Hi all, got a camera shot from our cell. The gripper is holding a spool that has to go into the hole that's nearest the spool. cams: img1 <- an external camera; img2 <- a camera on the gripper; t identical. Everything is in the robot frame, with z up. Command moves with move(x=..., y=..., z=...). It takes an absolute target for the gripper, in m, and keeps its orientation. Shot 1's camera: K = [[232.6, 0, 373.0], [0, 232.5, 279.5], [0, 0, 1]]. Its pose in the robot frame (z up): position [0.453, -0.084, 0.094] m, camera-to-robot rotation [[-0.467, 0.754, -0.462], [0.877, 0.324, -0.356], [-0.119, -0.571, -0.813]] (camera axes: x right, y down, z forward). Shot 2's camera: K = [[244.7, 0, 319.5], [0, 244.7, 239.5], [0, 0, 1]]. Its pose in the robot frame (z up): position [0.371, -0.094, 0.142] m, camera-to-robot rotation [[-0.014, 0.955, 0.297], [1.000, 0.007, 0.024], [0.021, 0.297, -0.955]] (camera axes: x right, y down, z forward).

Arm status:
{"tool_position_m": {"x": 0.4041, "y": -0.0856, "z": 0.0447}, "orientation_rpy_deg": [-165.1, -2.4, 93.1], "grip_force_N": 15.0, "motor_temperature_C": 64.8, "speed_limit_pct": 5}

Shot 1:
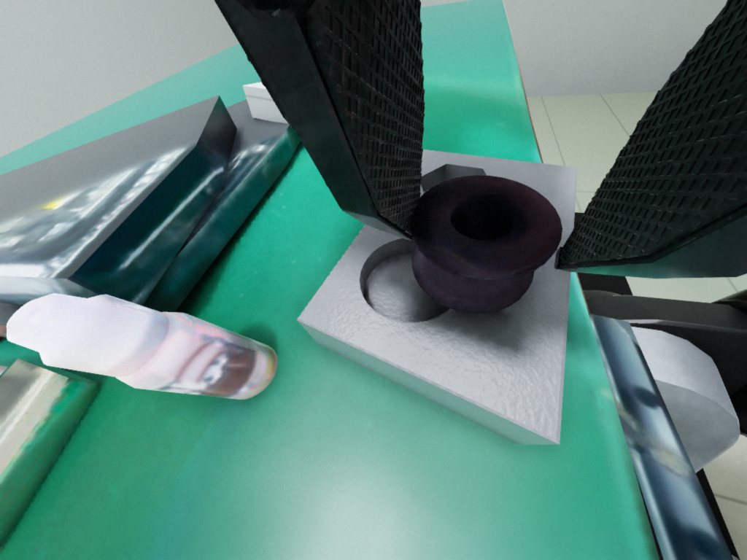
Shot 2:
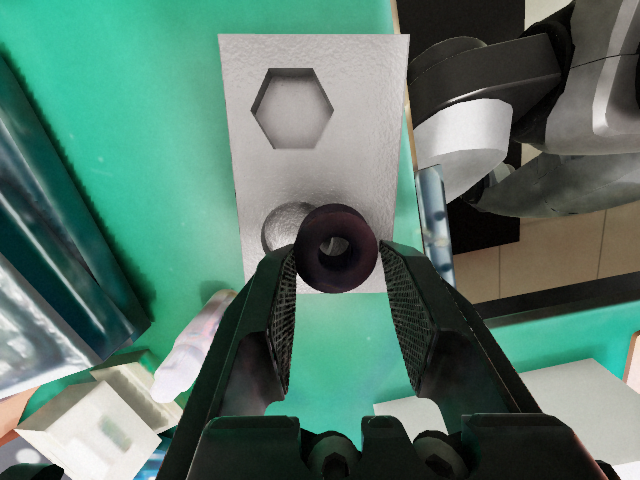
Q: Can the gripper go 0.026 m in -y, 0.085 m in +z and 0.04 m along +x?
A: move(x=0.4441, y=-0.1116, z=0.1297)
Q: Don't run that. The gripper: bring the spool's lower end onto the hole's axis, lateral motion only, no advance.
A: move(x=0.4070, y=-0.1028, z=0.0447)
